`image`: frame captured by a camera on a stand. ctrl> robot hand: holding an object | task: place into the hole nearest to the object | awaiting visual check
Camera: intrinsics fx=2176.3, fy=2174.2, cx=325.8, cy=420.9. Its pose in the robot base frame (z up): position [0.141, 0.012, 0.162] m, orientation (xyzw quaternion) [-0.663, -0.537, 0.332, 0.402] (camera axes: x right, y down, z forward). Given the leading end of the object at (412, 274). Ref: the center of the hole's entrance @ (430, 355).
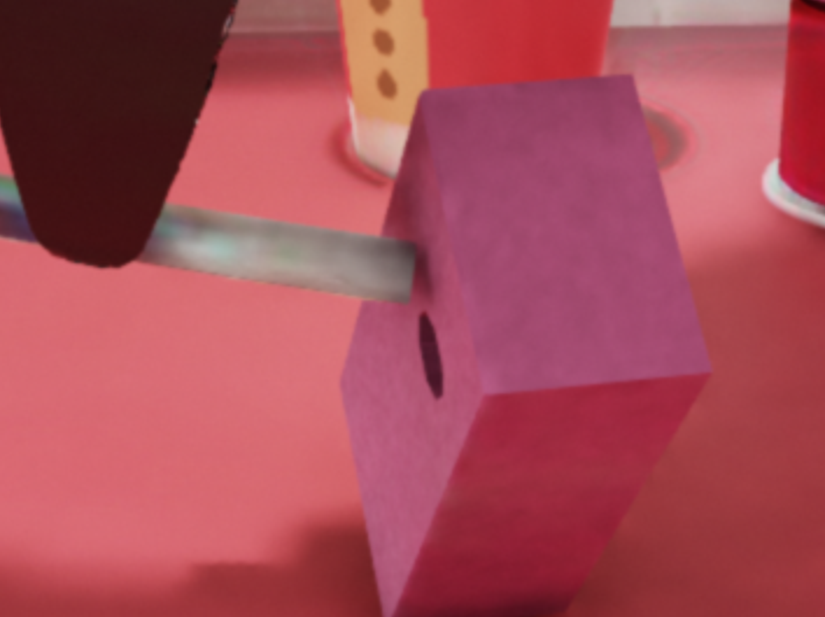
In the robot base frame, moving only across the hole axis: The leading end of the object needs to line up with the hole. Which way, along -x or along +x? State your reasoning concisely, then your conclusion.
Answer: Move toward the bottom of the picture ≈ 9.7 mm, along [0.42, 0.00, -0.91]
Move to the far side ≈ 1.2 mm, along [-0.91, 0.00, -0.42]
x: 9.7 × 0.42 + 1.2 × -0.91 = 3.0 mm
Final answer: +x
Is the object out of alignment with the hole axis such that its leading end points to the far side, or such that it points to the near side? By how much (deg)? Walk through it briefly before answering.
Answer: If it were straight, the object would be seen about 77° from end-on
It's seen about 87° from end-on
Its tail end leans 87 - 77 = 10° to the far side, so its leading end points to the near side
Final answer: Near side, 10°
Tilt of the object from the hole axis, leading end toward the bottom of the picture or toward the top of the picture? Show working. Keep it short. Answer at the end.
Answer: Leading end at (412, 274)
30 mm back along its center line: (158, 229)
If it were straight, that would be at (157, 297)
The difference has a component of 68.2 px toward the top of the picture
At about 8.7 px/mm, that's 68.2 / 8.7 = 7.8 mm
Its tail end leans asin(7.8 / 30) = 15° that way, so its leading end points toward the bottom of the picture
Final answer: Down
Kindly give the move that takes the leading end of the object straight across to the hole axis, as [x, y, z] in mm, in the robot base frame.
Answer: [3.0, 0.0, -9.3]
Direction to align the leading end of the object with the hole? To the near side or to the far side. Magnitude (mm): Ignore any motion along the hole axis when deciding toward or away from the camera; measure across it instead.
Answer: Far side, 1.2 mm
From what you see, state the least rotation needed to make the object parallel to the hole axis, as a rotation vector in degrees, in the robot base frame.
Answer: [10, 0, 15]
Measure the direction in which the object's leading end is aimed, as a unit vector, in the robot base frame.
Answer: [0.25, 0.95, -0.17]
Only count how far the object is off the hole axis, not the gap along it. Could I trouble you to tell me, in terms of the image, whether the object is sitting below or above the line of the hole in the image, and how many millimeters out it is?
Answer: Above, 9.7 mm
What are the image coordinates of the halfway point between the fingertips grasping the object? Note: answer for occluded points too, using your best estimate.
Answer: (94, 243)
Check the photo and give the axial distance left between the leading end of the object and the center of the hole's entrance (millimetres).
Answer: 1.5 mm
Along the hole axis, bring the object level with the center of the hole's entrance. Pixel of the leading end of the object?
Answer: (425, 272)
